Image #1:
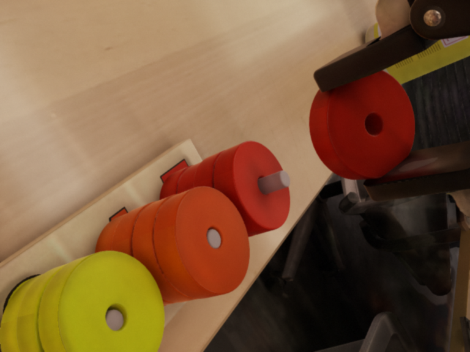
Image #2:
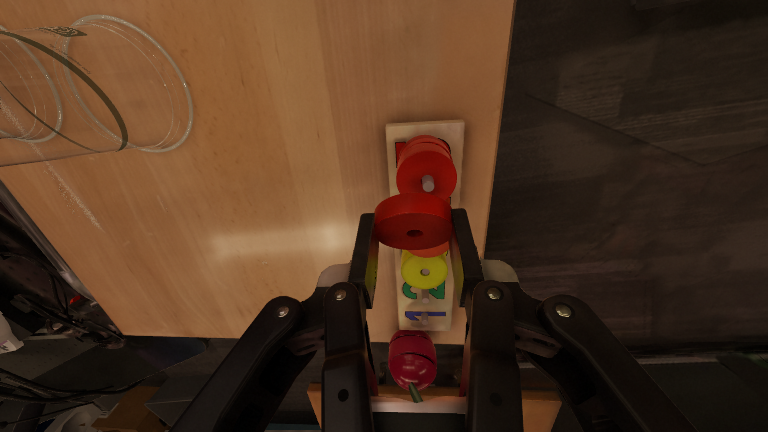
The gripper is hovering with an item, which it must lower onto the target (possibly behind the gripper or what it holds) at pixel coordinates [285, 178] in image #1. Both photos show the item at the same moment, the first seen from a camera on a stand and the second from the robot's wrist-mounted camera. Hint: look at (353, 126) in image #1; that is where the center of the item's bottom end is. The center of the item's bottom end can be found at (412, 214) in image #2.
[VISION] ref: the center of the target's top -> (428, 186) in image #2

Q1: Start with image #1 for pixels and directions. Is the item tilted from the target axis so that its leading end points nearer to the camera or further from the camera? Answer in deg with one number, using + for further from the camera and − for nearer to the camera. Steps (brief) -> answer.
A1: If it were straight, the item would be seen about 68° from end-on
It's seen about 39° from end-on
Its rear end leans 68 - 39 = 29° nearer to the camera, so its leading end points further from the camera
So: 29
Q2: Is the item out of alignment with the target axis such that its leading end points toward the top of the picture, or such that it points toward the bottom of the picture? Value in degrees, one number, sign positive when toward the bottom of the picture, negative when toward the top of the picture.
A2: -7
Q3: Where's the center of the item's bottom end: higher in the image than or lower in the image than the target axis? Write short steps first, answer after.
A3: Leading end at (353, 126), target at (285, 178)
Gap along the axis ≈ 33.8 mm
Pushed straight on, it lands at (274, 157)
Its miss has a component of 23.8 px toward the top of the picture
Scale that way ≈ 2.6 px/mm
Offset = 23.8 / 2.6 = 9.2 mm
So: higher
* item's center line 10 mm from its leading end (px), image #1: (372, 122)
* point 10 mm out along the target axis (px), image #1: (307, 170)
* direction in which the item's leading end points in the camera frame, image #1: [-0.43, 0.04, 0.90]
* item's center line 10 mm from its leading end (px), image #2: (413, 233)
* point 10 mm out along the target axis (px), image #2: (429, 194)
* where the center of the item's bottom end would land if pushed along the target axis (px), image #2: (412, 186)
